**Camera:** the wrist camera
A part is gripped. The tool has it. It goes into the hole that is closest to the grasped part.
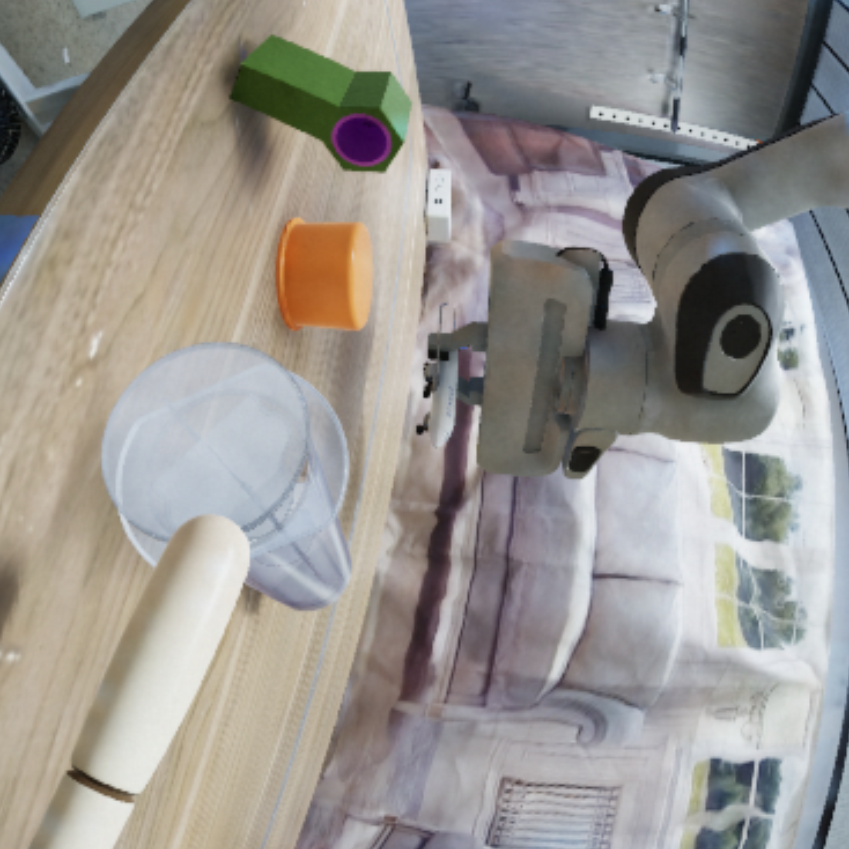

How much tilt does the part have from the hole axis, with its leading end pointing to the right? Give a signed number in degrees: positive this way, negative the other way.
3.1
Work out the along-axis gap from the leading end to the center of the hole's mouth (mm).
165 mm
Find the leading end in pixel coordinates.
(224, 520)
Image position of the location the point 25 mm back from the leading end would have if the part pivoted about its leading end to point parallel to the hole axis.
(179, 637)
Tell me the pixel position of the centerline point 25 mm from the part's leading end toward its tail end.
(172, 634)
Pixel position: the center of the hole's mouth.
(361, 140)
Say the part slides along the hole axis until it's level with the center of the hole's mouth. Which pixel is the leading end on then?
(363, 133)
